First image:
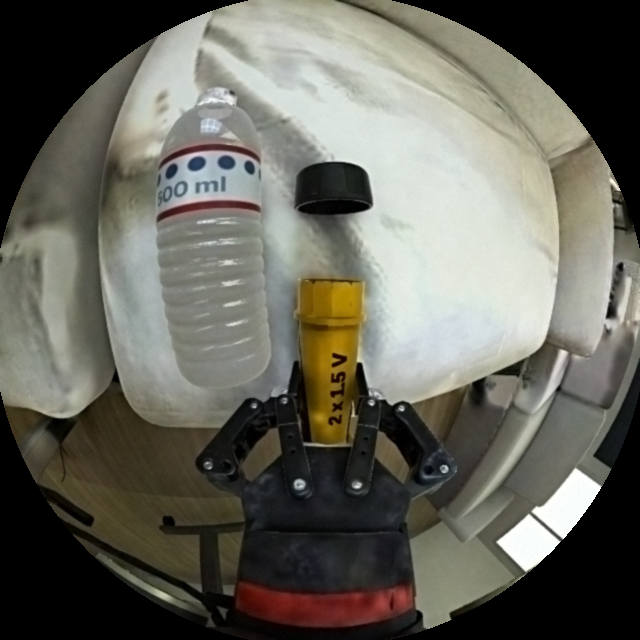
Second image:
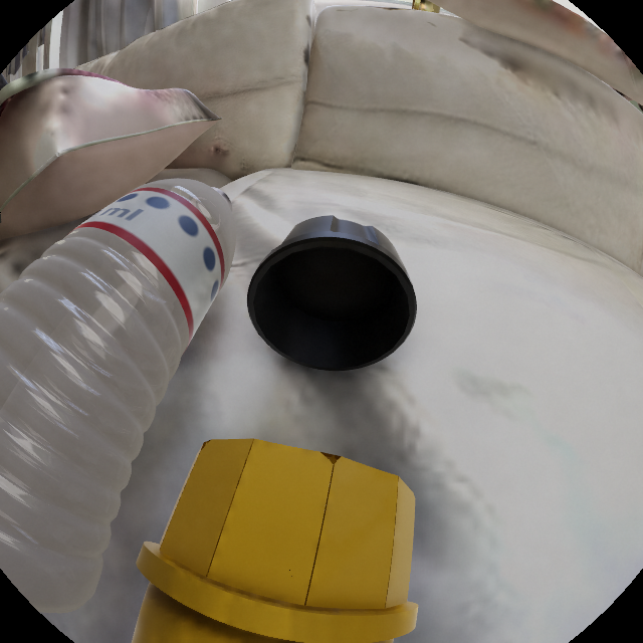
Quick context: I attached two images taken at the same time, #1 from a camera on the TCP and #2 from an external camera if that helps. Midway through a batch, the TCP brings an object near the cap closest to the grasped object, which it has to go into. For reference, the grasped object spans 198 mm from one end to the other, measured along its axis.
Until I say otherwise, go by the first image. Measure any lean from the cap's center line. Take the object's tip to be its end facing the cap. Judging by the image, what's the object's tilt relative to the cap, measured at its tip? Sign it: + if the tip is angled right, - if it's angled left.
4°

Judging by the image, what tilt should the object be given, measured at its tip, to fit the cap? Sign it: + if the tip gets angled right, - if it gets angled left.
-4°

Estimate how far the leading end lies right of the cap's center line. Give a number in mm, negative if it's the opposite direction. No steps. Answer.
-4

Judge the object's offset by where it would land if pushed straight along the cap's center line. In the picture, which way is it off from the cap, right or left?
left

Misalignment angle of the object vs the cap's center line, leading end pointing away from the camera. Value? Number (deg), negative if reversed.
4

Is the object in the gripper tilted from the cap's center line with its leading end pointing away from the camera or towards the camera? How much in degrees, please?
Away, 4 deg

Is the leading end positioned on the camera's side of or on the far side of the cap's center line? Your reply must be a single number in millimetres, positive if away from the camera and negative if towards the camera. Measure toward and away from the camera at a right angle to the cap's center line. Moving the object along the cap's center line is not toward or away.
4

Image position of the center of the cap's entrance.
(333, 208)

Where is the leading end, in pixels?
(331, 280)

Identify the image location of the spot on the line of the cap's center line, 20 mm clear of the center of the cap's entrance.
(335, 237)

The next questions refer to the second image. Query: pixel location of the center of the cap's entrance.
(330, 318)

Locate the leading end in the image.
(301, 490)

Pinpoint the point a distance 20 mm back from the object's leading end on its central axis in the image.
(279, 579)

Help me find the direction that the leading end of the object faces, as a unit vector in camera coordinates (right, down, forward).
[0.18, -0.62, 0.76]

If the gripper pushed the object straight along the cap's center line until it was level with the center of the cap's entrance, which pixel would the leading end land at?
(323, 329)

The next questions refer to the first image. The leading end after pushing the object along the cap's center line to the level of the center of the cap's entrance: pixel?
(328, 209)
